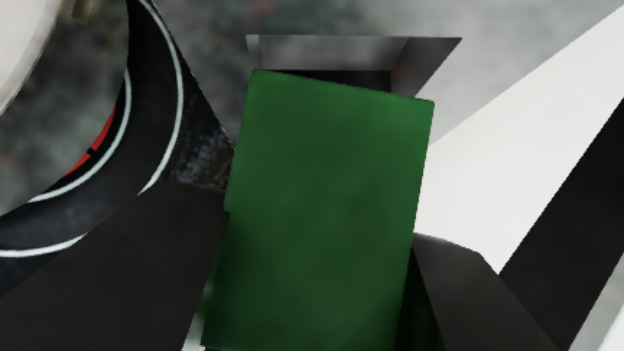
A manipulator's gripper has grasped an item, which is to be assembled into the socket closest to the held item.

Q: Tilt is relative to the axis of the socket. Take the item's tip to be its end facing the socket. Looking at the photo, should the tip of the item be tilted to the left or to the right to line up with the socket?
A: To the left.
